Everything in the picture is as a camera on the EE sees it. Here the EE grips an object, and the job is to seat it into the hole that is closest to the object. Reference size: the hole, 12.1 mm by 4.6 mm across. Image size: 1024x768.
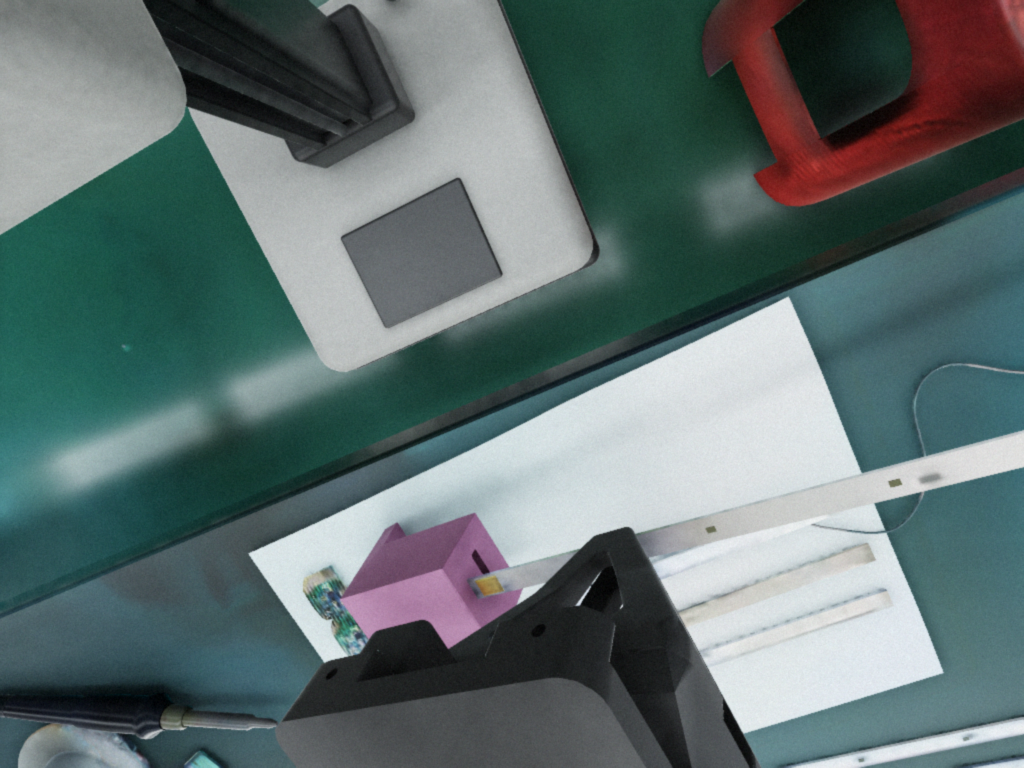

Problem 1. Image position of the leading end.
[473, 588]
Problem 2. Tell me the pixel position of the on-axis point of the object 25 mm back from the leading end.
[527, 574]
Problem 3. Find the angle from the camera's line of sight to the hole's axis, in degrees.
55
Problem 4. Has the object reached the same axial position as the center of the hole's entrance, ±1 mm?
Yes
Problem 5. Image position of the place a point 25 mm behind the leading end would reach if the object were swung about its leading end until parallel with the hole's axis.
[527, 574]
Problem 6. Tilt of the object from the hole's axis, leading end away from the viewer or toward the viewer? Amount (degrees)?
0°
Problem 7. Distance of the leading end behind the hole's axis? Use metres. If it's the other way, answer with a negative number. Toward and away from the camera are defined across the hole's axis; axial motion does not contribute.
-0.0094
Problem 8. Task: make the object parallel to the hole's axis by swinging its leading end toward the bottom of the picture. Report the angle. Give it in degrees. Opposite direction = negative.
1
